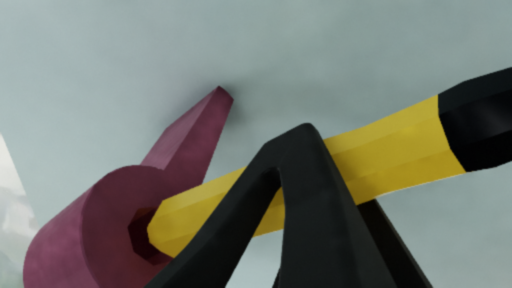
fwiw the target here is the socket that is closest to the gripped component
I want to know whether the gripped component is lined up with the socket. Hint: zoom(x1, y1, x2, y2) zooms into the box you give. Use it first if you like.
zoom(100, 148, 240, 288)
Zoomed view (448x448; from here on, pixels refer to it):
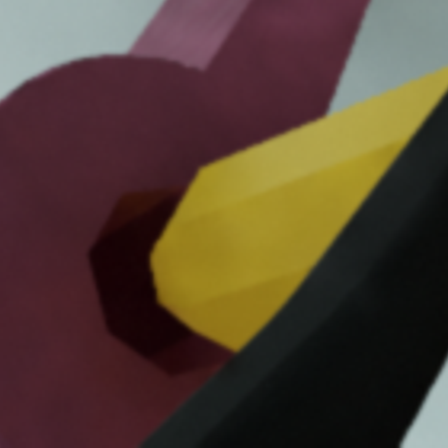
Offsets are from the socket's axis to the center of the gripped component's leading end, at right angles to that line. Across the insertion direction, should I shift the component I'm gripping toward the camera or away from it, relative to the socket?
I should shift it toward the camera.
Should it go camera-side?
Yes.
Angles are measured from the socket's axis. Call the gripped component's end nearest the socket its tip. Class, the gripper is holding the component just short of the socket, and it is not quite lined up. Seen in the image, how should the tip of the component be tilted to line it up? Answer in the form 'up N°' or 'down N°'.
down 7°
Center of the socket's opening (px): [178, 277]
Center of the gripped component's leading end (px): [199, 271]
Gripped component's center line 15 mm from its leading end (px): [292, 239]
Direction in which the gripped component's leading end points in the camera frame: [-0.73, 0.33, 0.61]
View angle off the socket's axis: 37 deg
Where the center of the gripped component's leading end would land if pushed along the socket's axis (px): [193, 274]
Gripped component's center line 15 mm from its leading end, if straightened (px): [286, 222]
